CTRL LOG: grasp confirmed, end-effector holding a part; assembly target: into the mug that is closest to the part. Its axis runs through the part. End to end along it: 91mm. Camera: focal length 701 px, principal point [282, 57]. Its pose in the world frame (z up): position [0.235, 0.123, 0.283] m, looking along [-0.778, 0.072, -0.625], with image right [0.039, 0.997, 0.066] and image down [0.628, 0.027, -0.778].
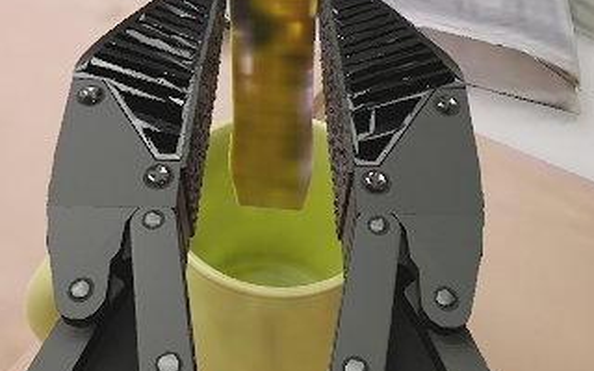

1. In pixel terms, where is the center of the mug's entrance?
[278, 191]
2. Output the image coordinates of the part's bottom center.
[271, 200]
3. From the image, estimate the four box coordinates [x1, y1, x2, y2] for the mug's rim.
[168, 116, 386, 286]
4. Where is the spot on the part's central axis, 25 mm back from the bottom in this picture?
[271, 143]
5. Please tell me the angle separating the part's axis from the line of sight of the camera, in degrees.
44
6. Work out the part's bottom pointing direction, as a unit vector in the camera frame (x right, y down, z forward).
[-0.01, 0.82, 0.57]
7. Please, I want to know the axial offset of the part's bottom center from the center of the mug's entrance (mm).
2
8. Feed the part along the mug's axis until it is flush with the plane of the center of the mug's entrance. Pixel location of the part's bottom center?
[270, 205]
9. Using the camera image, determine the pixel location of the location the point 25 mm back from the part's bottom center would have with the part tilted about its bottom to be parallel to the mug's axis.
[275, 147]
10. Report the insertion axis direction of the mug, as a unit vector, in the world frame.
[0.00, 0.00, -1.00]
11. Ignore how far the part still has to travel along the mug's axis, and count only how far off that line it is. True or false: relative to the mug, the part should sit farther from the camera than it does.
True
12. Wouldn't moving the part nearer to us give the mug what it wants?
No
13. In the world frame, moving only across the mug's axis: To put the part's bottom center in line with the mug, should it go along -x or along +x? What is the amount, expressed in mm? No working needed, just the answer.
6 mm -x
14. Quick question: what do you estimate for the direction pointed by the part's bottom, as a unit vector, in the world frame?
[0.07, 0.05, -1.00]
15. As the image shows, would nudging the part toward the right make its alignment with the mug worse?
No
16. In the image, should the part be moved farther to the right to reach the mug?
Yes
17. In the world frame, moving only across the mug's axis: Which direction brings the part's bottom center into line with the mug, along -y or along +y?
+y
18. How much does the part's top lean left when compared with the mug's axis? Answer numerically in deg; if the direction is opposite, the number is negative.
3
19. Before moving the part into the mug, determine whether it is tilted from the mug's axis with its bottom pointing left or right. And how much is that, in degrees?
3 deg right
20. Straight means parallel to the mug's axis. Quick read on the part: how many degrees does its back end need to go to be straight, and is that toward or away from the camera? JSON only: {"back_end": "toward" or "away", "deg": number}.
{"back_end": "toward", "deg": 4}
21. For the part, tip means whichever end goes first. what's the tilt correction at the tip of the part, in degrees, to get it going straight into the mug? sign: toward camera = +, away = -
-4°
